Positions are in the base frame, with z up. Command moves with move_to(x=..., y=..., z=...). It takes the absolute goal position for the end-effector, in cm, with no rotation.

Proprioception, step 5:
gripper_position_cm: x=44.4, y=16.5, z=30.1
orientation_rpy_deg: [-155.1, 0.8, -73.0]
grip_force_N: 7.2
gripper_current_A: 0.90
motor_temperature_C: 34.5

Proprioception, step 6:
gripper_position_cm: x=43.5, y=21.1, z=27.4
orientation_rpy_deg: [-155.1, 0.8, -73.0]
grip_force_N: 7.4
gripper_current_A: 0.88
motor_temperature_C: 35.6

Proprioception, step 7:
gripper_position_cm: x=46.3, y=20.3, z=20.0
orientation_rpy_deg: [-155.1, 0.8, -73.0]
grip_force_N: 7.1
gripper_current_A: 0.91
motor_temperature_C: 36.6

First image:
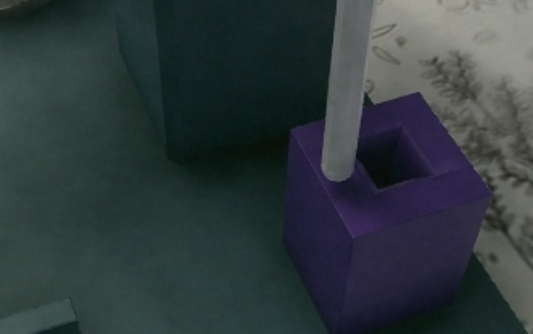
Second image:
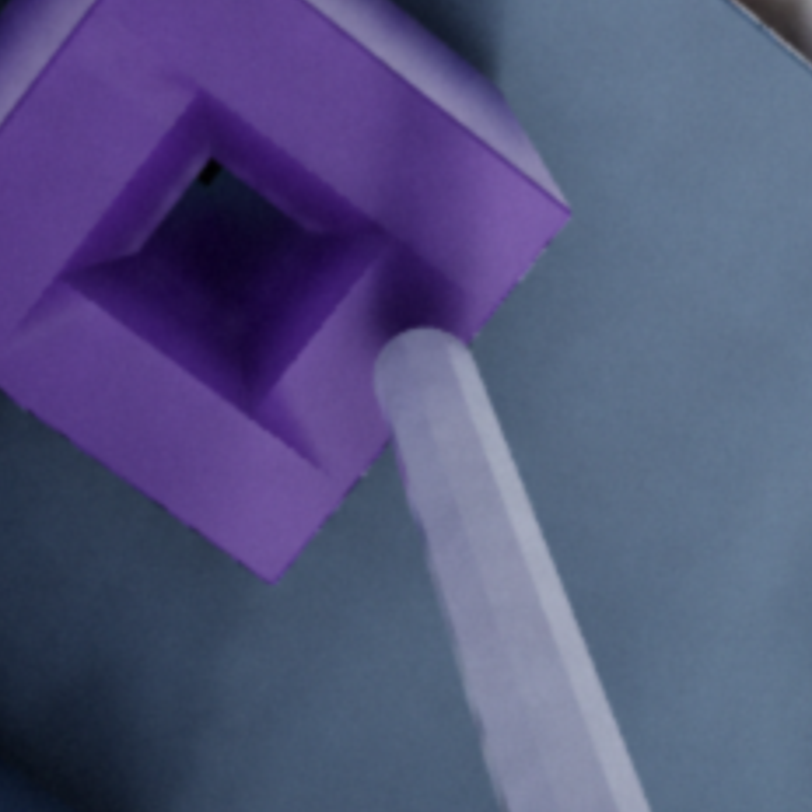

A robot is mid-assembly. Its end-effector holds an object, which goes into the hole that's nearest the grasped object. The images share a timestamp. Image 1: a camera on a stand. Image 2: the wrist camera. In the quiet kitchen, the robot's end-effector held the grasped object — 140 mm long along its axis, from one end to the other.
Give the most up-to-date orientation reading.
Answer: [-155.1, 0.8, -73.0]

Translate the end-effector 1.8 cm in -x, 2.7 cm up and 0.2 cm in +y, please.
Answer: move_to(x=44.5, y=20.5, z=22.7)
